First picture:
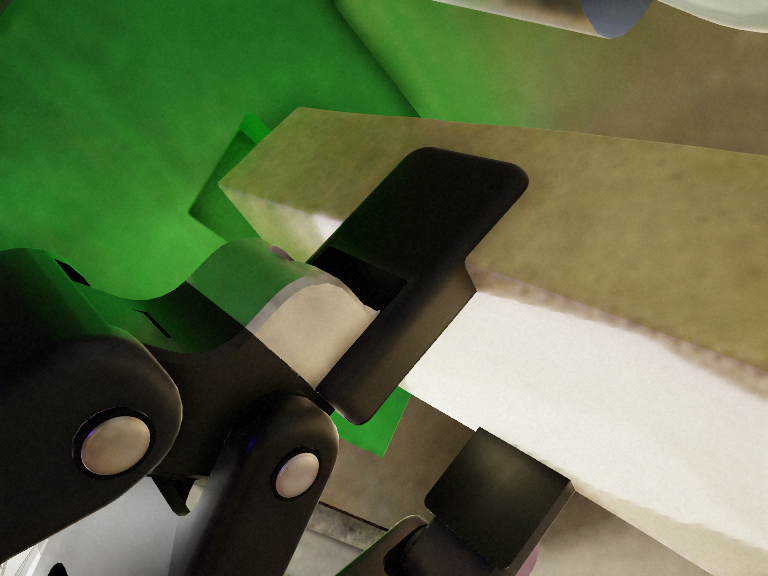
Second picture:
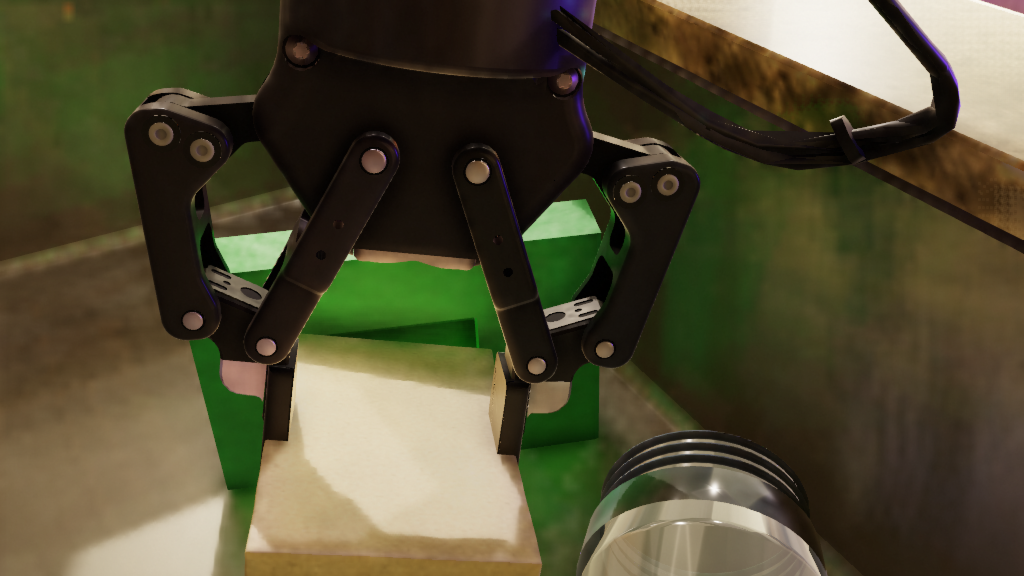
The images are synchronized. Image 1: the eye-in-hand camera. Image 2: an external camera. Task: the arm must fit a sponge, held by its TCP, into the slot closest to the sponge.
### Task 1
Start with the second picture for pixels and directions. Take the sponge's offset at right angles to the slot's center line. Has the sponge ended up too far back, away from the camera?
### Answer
No

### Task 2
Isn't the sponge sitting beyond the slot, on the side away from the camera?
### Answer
No

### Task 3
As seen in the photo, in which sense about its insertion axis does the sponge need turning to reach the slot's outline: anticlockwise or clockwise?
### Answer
anticlockwise

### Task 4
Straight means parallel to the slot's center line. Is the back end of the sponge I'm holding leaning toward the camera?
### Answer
Yes.

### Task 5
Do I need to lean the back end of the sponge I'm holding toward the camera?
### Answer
No.

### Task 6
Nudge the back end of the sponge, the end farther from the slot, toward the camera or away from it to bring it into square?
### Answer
Away from it

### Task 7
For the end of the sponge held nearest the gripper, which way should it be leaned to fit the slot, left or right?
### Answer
right

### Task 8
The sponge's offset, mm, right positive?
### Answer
3.2 mm

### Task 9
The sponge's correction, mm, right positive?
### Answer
-3.2 mm
